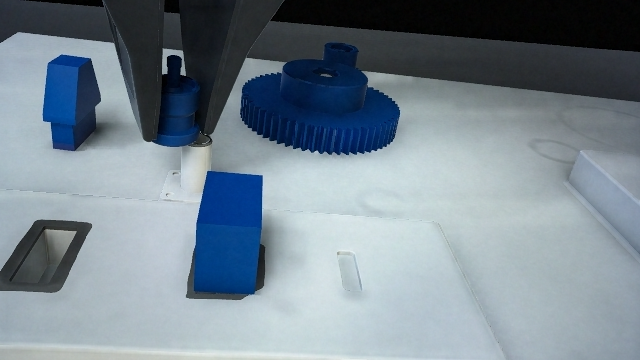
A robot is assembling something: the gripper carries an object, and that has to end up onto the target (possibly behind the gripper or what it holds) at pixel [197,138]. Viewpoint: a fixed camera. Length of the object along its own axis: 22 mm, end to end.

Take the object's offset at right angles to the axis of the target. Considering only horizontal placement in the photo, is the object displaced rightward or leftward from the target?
It's displaced leftward.
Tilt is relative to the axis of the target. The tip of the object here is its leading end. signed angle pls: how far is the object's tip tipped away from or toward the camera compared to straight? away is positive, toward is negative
+4°
